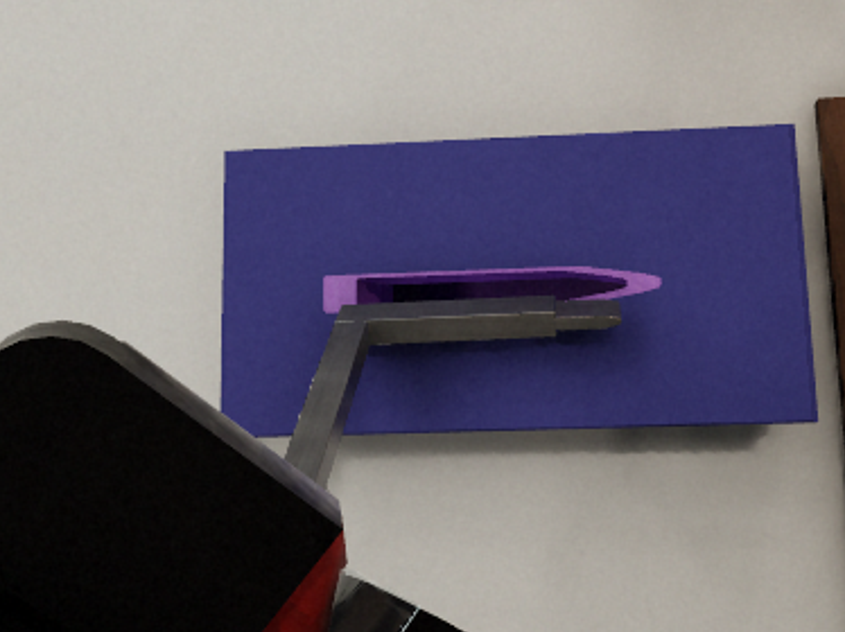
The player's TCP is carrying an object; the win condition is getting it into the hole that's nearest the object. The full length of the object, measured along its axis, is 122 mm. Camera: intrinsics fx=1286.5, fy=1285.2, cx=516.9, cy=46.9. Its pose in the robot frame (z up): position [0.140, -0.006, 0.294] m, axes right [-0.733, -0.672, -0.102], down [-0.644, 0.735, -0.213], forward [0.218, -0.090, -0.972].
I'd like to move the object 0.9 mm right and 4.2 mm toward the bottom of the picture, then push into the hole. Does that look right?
No. That move goes the wrong way. Tilt the object's tail end 3° left and 27° toward the top of the picture, pivoting on its leading end. Move the object 0.9 mm right and 4.2 mm toward the top of the picture. Then guide it straight in.
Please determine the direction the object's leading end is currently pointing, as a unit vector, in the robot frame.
[0.35, -0.29, -0.89]
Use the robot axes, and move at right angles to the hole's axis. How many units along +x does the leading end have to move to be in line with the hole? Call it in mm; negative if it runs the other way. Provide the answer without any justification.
2.2
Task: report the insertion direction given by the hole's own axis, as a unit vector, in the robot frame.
[0.00, 0.00, -1.00]
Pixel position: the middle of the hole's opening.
[490, 288]
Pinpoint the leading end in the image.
[480, 310]
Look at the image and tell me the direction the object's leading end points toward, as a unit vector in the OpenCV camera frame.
[0.03, -0.25, 0.97]
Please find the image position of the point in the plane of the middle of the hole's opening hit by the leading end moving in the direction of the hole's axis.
[485, 311]
